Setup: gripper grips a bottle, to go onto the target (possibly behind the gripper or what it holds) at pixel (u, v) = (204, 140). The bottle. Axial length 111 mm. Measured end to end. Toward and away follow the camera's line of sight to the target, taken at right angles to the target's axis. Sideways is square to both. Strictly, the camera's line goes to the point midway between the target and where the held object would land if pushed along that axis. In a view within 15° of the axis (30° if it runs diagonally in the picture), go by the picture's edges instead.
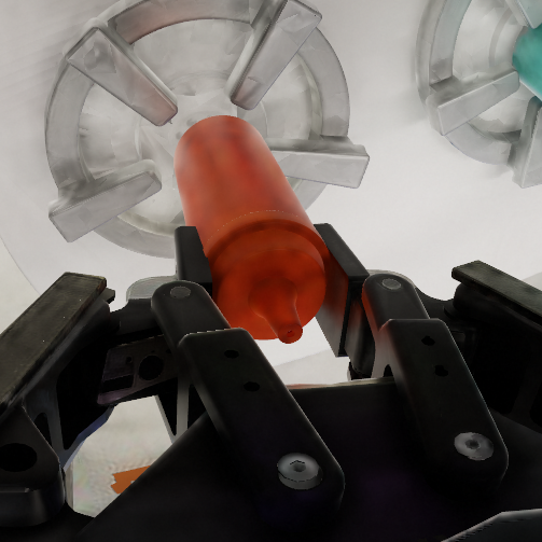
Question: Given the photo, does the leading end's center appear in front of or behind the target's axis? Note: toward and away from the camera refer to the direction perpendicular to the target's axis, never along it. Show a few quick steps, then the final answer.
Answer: Leading end at (220, 159), target at (204, 140)
Gap along the axis ≈ 23.7 mm
Pushed straight on, it lands at (208, 130)
Its miss has a component of 8.2 px toward the viewer
Scale that way ≈ 2.07 px/mm
Offset = 8.2 / 2.07 = 4.0 mm
Answer: in front
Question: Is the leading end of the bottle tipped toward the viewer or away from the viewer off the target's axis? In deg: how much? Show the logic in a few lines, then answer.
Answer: Leading end at (220, 159)
50 mm back along its center line: (242, 214)
If it were straight, that would be at (254, 241)
The difference has a component of 27.4 px toward the viewer
At about 2.46 px/mm, that's 27.4 / 2.46 = 11.1 mm
Its rear end leans asin(11.1 / 50) = 13° that way, so its leading end points away from the viewer
Answer: away, 13°
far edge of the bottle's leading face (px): (236, 199)
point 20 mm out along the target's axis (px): (214, 165)
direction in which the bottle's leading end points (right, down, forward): [-0.03, -0.38, 0.93]
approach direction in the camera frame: [-0.12, -0.56, 0.82]
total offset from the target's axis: 4.9 mm
